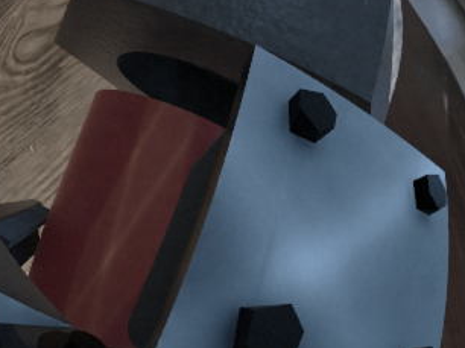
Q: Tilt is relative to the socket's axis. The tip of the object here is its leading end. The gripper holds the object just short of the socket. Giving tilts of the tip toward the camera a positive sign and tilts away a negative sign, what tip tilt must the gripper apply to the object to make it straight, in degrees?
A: +3°
